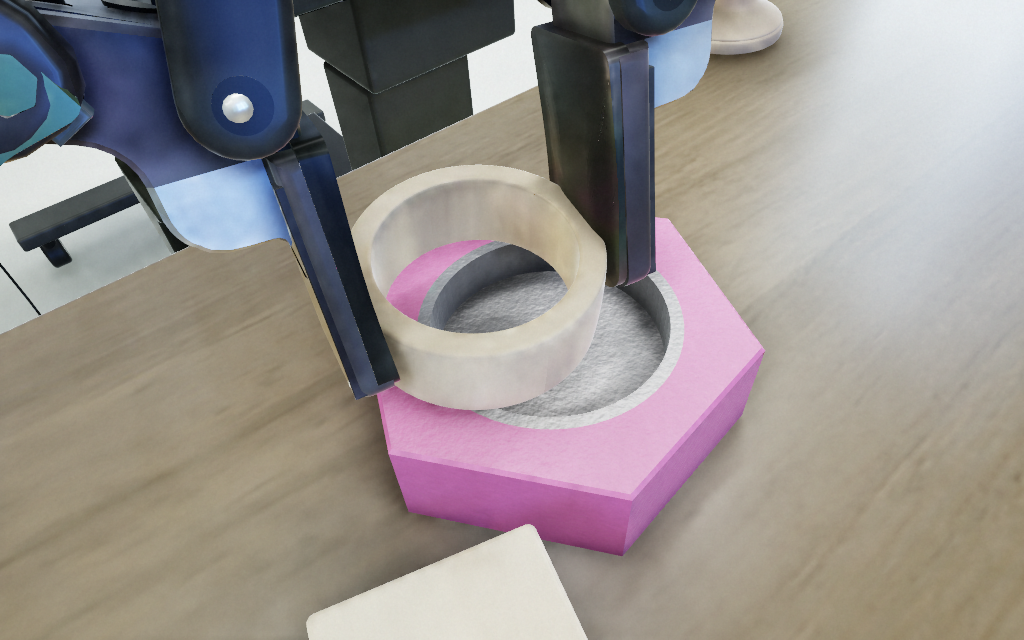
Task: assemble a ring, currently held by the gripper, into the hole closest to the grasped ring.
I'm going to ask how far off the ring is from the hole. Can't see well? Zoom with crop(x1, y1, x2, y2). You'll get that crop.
crop(220, 10, 810, 600)
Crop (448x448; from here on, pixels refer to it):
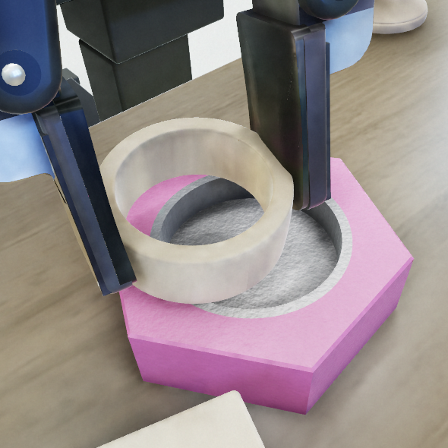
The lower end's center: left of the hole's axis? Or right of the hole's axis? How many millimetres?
12.3 mm left
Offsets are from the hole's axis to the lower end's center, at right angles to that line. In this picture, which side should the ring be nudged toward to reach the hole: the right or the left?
It should be nudged toward the right.
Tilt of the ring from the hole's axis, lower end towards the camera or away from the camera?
away
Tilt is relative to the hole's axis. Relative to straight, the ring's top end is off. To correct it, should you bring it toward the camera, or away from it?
away
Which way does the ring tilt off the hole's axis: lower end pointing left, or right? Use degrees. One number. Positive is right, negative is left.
-3
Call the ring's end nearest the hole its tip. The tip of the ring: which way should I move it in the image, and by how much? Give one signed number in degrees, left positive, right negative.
-3°
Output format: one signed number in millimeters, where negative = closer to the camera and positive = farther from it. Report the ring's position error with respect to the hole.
-2.0
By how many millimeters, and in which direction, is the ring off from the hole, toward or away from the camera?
2.0 mm toward the camera
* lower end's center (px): (196, 226)
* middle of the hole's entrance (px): (249, 233)
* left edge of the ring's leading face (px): (105, 229)
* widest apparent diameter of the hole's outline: 182 px
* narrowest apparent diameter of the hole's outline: 134 px
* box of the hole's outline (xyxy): [159, 174, 341, 308]
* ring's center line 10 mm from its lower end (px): (194, 197)
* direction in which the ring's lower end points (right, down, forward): [-0.01, 0.61, 0.79]
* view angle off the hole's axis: 43°
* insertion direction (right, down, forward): [0.05, 0.68, 0.73]
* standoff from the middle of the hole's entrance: 5.6 mm
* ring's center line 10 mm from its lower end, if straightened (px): (192, 194)
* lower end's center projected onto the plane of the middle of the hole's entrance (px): (198, 242)
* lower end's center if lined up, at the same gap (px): (249, 216)
